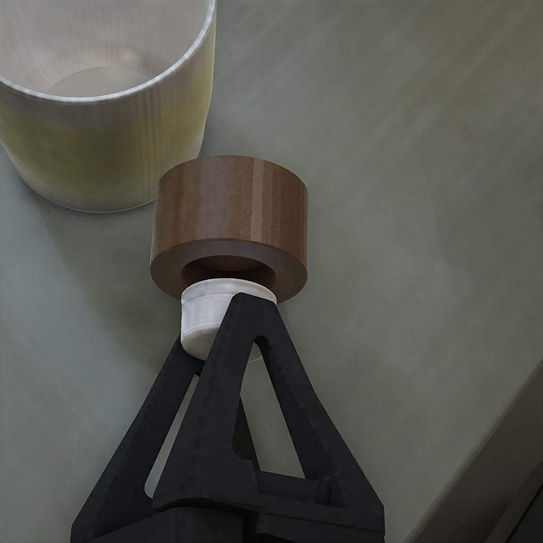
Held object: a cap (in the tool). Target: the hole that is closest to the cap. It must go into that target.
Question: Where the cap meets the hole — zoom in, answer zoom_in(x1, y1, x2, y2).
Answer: zoom_in(160, 190, 350, 380)
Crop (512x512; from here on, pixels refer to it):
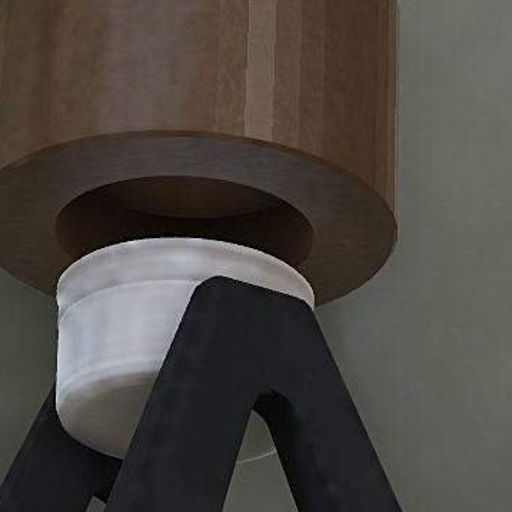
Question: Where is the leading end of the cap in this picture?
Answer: [185, 293]
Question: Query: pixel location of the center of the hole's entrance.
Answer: [184, 235]
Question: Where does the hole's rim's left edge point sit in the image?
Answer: [54, 229]
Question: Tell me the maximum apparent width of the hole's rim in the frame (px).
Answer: 260
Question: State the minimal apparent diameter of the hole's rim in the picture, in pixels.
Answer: 115
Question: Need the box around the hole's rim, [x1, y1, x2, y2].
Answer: [54, 176, 314, 290]
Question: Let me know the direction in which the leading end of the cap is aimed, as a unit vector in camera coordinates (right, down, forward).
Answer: [0.03, -0.89, 0.45]
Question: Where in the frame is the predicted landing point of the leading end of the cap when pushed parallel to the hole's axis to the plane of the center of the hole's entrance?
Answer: [188, 234]
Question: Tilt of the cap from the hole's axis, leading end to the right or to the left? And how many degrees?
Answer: 0.0°
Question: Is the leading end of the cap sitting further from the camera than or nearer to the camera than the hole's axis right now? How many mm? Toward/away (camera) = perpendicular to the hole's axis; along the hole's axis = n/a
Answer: 0 mm
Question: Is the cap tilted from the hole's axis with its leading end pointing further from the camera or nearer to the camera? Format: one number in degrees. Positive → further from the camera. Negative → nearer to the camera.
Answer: 0.4
